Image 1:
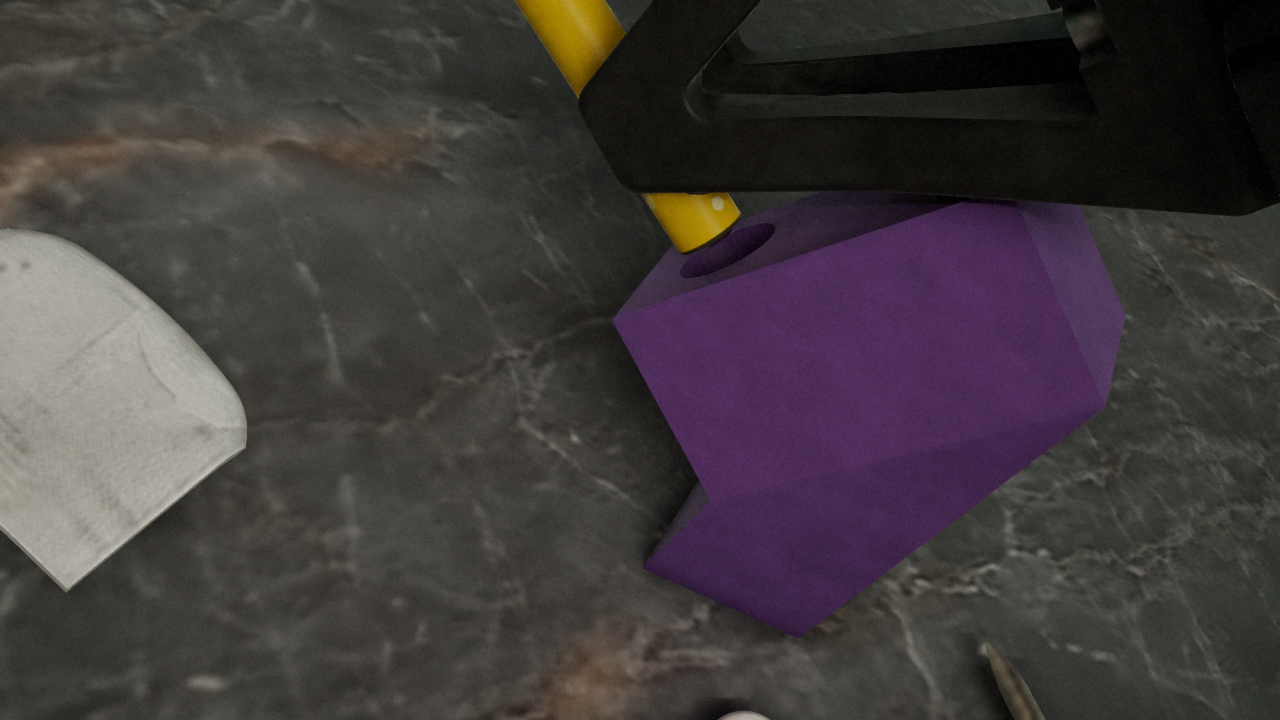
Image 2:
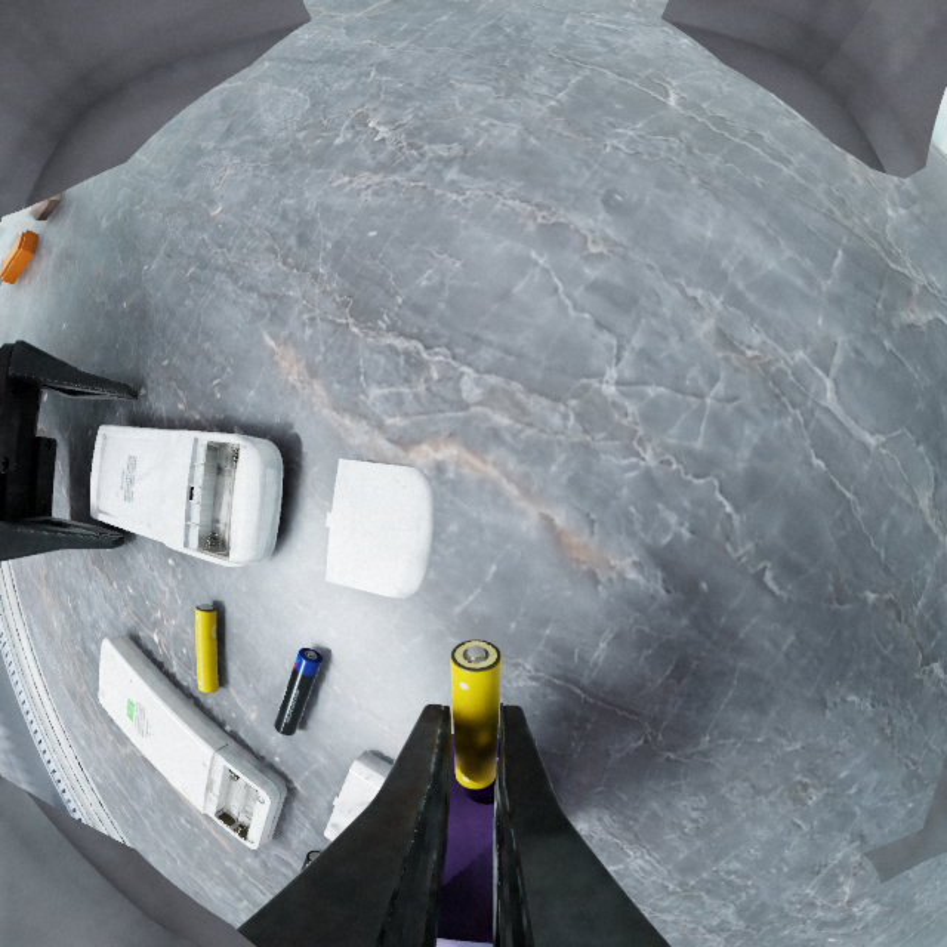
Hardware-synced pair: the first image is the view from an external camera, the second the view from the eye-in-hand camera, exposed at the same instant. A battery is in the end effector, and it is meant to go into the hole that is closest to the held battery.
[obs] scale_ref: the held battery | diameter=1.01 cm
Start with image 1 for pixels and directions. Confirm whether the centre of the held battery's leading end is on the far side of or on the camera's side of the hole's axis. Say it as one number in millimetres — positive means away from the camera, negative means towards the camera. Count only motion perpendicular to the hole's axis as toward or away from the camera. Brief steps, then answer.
Image 1: leading end at (714, 239), hole at (727, 250)
Image 2: leading end at (475, 776), hole at (488, 779)
Let g be the gap along the axis, d the offset away from image 1's camera, and s the offset to the right in image 1
s ≈ -0.9 mm
In image 1 it looks 2.1 mm out along the axis: 0.96 g + 0.27 d = 2.1
In image 2 it looks -3.3 mm across the axis (right is positive): 0.91 d + 0.41 s = -3.3
Solving: g = 3.1 mm, d = -3.2 mm
So: -3.2
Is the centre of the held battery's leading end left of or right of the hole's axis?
Left
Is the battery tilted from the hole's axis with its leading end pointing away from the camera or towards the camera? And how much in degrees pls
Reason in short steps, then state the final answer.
If it were straight, the battery would be seen about 75° from end-on
It's seen about 78° from end-on
Its rear end leans 78 - 75 = 3° away from the camera, so its leading end points towards the camera
So: Towards, 3 degrees
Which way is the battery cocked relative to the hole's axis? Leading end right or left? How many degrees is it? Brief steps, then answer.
Leading end at (714, 239)
30 mm back along its center line: (594, 54)
If it were straight, that would be at (614, 44)
The difference has a component of 22.4 px left
At about 7.56 px/mm, that's 22.4 / 7.56 = 3.0 mm
Its rear end leans asin(3.0 / 30) = 6° that way, so its leading end points right
So: Right, 6 degrees
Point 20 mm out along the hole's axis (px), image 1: (663, 124)
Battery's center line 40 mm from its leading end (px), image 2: (475, 663)
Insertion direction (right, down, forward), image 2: [0.02, 0.91, 0.41]
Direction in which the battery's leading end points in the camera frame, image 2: [0.00, 0.95, 0.31]
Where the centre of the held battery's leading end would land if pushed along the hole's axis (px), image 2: (475, 781)
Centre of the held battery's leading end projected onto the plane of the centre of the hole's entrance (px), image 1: (724, 258)
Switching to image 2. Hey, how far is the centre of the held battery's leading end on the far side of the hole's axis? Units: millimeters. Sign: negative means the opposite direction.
-0.4
